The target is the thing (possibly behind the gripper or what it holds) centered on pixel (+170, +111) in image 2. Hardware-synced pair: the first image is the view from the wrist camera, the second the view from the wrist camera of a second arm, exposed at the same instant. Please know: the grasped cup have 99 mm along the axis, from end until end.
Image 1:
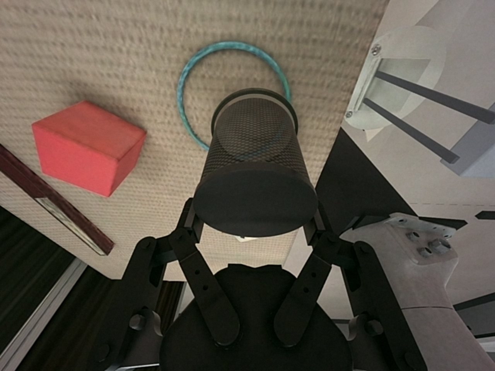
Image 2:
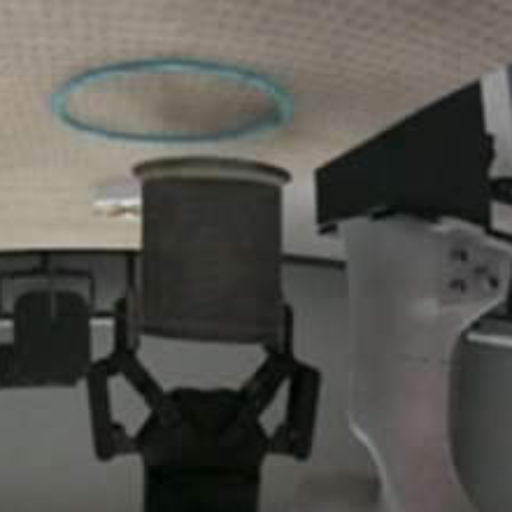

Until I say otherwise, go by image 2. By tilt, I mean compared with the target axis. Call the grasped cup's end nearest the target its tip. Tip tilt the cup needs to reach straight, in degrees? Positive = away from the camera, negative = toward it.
+7°

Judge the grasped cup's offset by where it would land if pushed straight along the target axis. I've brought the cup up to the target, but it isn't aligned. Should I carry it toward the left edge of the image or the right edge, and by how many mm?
The left edge, 21.8 mm

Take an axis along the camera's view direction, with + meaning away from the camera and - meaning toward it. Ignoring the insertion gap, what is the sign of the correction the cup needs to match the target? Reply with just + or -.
-

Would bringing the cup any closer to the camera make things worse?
No
